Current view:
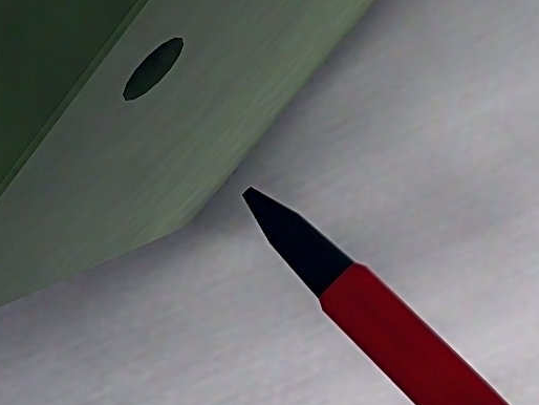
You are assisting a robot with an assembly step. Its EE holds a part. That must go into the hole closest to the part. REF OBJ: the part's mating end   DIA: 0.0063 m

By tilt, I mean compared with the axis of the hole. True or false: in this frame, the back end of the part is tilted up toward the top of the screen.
False
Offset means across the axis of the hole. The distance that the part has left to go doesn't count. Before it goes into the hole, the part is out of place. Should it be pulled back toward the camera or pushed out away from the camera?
Pushed out
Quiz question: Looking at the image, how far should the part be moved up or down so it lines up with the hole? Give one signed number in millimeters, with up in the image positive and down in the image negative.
+2.5 mm
